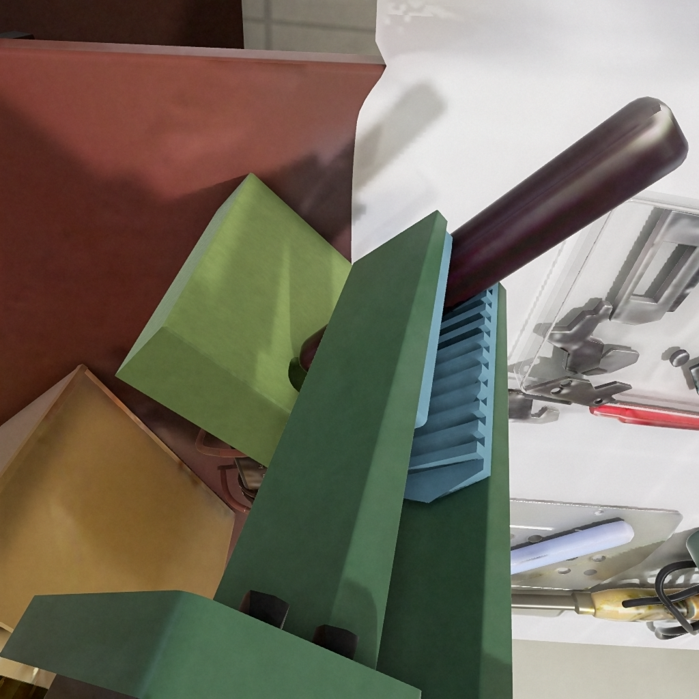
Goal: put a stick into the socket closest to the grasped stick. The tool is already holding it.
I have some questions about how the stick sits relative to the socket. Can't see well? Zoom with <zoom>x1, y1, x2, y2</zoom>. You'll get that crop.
<zoom>250, 290, 370, 410</zoom>
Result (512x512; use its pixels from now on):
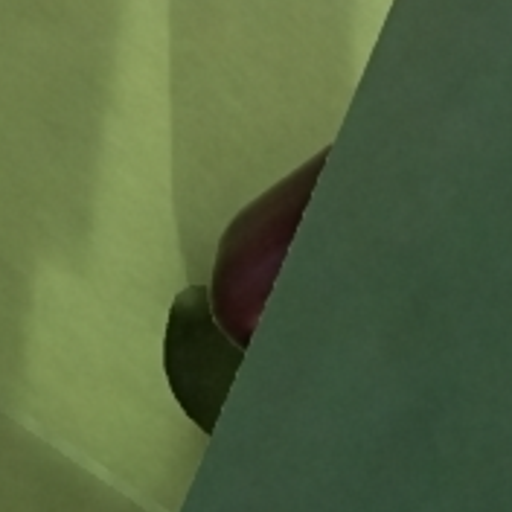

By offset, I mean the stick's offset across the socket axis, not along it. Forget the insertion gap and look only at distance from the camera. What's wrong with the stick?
Too far from the camera.

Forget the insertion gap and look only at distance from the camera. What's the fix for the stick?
Move it toward the camera.

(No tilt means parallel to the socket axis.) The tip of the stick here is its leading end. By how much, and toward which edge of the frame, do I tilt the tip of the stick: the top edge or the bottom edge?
2° toward the bottom edge

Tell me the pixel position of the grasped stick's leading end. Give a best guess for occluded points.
(266, 333)

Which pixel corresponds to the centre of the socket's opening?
(257, 393)

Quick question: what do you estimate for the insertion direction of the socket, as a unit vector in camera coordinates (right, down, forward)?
[-0.71, 0.53, 0.46]

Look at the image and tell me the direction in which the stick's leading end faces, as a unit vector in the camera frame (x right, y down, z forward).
[-0.73, 0.49, 0.48]

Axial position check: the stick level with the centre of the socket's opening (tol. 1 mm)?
yes

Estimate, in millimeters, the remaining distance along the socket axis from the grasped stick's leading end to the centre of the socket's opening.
0.6 mm

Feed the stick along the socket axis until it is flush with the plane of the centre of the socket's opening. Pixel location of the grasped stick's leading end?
(259, 338)

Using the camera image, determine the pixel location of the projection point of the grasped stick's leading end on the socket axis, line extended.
(265, 387)
